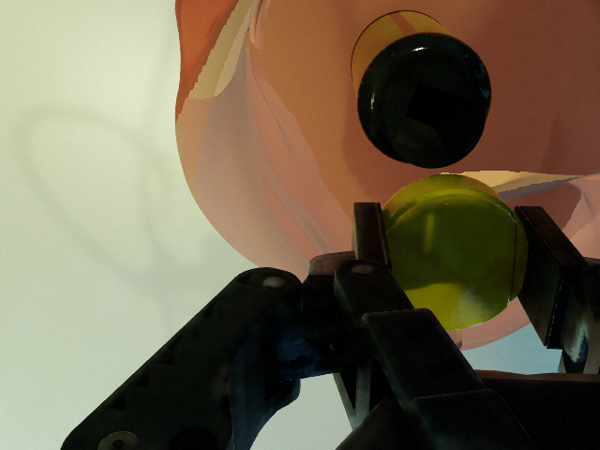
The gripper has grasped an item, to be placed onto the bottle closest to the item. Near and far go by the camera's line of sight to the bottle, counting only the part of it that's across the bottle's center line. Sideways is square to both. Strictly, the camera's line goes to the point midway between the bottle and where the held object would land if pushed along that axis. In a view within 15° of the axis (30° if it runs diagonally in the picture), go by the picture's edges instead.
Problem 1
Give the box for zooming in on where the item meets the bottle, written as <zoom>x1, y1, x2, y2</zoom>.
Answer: <zoom>240, 0, 600, 360</zoom>
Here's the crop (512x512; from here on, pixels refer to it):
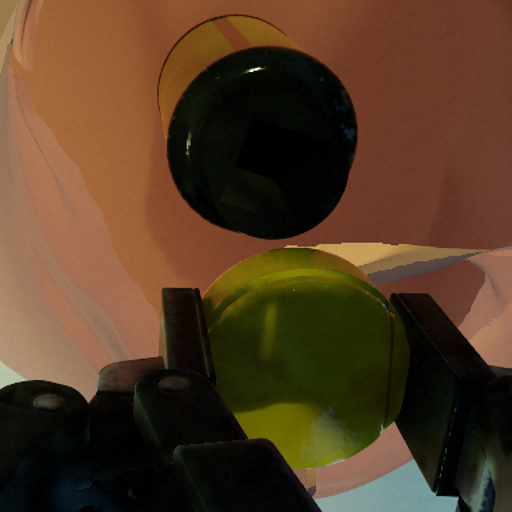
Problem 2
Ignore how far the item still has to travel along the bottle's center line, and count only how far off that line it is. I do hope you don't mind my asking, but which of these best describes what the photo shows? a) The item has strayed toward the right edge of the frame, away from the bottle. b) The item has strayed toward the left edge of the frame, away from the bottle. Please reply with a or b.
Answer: b
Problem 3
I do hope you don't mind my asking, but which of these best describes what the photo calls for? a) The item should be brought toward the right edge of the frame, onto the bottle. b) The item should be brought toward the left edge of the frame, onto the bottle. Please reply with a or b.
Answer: a
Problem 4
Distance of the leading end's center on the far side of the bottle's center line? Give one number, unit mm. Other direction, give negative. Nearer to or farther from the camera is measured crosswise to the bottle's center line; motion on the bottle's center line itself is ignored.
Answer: 18
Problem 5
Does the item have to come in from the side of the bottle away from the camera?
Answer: Yes
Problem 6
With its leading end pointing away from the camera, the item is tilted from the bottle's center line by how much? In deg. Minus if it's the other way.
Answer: 1
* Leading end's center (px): [287, 341]
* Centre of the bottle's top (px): [278, 174]
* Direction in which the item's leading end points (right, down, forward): [0.03, -0.42, 0.91]
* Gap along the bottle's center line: 44 mm
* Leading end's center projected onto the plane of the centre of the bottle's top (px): [256, 260]
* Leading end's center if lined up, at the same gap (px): [315, 239]
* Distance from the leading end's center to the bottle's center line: 22 mm
